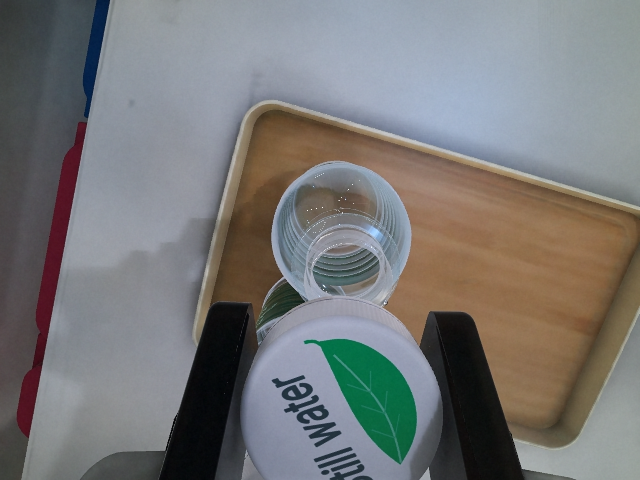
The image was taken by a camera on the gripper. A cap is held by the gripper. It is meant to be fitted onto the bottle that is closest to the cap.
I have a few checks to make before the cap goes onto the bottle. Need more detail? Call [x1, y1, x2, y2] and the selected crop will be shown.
[180, 150, 510, 480]
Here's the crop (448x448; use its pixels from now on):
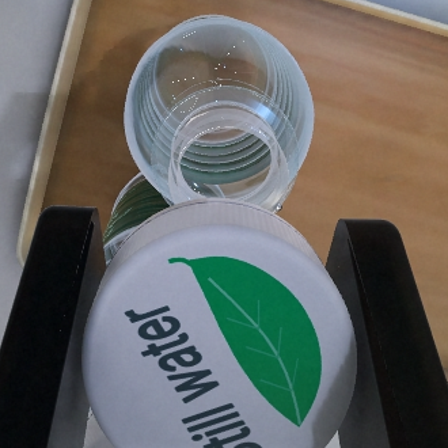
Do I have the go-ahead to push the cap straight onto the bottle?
Not yet. Swing the cap's back end 9° to the far side, pivoting on its leading end. Shift the cap 4.5 mm right and 6.0 mm to the near side. Then guide it straight on.
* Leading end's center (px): (214, 314)
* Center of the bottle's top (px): (228, 179)
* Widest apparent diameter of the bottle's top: 122 px
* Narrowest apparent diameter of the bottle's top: 116 px
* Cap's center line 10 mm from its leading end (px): (217, 344)
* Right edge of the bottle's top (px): (289, 173)
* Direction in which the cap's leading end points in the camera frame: [0.01, -0.04, 1.00]
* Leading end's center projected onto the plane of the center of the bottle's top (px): (209, 209)
